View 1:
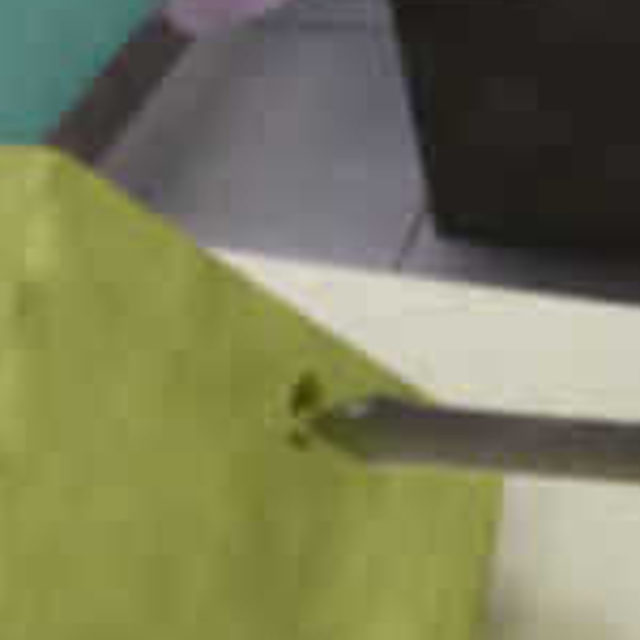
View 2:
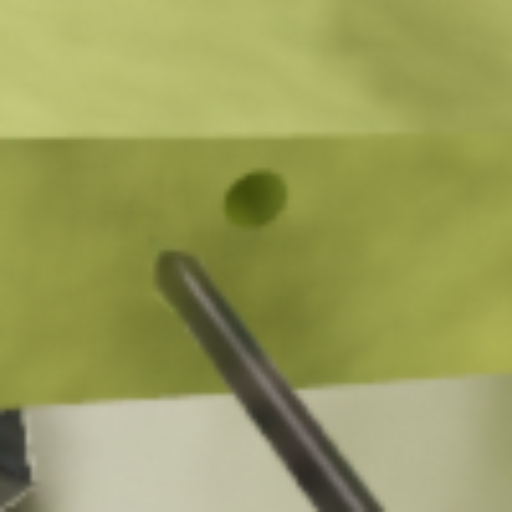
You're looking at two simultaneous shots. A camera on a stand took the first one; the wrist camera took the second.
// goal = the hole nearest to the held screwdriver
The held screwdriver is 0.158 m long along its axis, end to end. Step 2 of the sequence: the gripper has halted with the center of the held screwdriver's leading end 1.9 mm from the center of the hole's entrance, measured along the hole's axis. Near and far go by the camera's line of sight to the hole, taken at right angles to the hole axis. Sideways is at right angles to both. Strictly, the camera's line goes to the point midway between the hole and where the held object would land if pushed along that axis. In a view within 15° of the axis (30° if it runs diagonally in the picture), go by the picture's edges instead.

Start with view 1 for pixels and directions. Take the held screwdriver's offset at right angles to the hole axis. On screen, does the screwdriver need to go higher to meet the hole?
Yes

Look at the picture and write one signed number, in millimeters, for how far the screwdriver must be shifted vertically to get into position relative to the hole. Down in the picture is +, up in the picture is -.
-0.8 mm

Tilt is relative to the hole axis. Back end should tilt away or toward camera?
toward

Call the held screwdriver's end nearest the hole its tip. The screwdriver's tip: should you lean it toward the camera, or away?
away

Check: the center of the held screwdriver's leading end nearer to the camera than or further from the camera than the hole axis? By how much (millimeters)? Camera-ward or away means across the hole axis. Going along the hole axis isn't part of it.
10.2 mm nearer

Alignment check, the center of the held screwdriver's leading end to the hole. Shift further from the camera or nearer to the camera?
Further
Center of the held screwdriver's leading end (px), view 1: (269, 418)
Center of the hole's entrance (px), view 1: (305, 411)
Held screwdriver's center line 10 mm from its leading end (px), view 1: (425, 435)
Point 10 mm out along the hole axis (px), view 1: (439, 431)
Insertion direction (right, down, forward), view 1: [-0.96, -0.08, 0.27]
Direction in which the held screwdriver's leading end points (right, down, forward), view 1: [-0.98, -0.05, 0.20]
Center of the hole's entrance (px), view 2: (255, 199)
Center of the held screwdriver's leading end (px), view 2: (148, 233)
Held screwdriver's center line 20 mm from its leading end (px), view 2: (249, 373)
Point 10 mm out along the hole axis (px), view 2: (300, 268)
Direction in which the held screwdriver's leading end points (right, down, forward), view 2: [-0.41, -0.47, 0.78]
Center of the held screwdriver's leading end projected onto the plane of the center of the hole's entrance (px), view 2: (140, 220)
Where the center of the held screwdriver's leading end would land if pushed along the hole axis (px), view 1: (242, 414)

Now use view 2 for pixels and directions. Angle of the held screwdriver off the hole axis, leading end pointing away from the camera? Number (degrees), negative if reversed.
0
